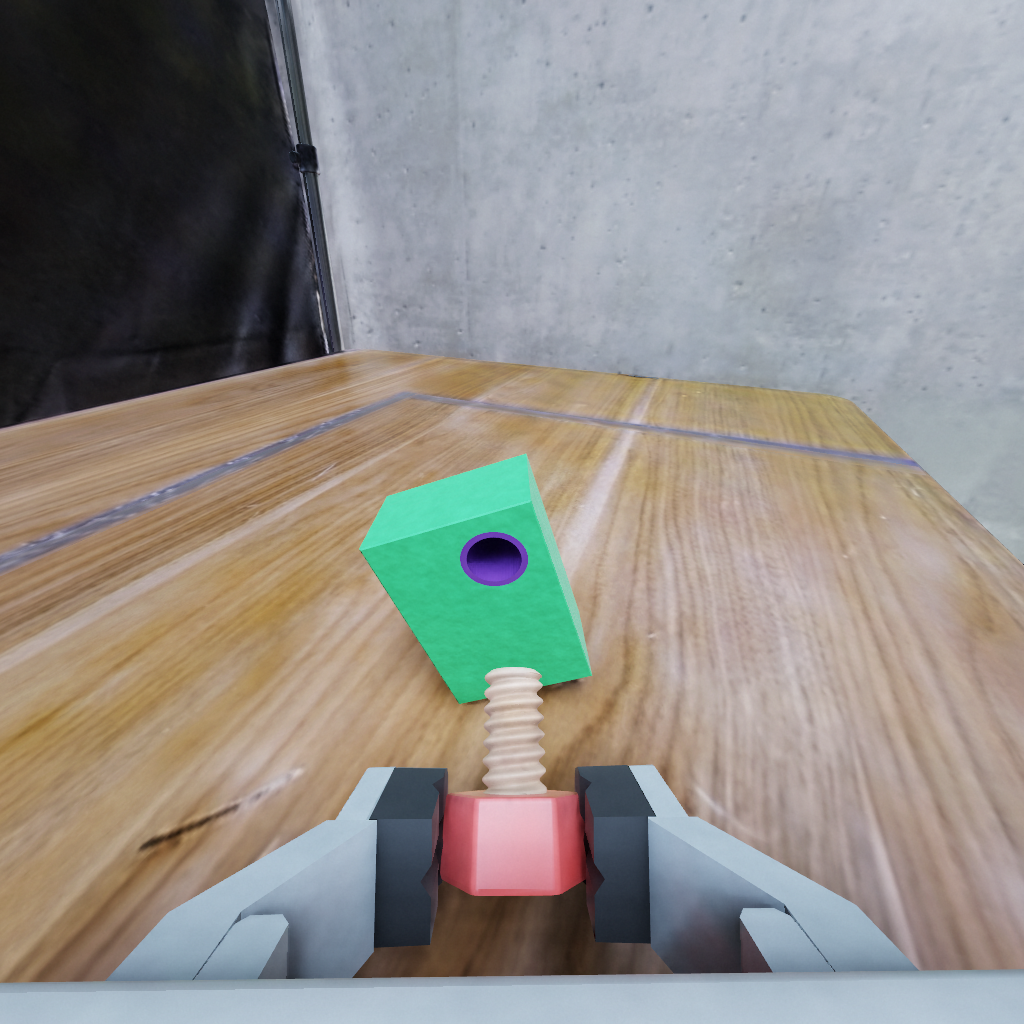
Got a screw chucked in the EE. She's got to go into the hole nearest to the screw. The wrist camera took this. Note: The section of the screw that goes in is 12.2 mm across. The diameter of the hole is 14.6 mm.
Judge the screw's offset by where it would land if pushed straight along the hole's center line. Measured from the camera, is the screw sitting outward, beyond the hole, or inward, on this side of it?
Outward
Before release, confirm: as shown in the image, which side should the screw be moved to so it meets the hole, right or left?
Left
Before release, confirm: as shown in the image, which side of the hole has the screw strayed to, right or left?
Right
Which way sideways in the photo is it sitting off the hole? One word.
right
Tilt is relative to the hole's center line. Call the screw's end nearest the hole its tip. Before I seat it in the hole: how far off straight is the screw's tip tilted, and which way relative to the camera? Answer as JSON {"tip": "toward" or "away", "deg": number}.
{"tip": "toward", "deg": 27.2}
